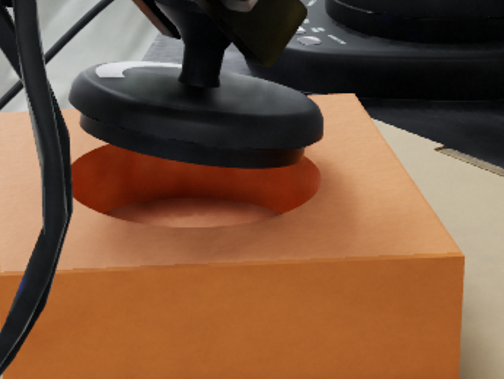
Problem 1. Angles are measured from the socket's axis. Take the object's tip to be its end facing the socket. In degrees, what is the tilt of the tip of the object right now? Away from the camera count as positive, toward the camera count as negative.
-8°
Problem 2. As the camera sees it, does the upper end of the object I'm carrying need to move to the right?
No
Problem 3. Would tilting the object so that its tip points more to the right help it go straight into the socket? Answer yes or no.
yes
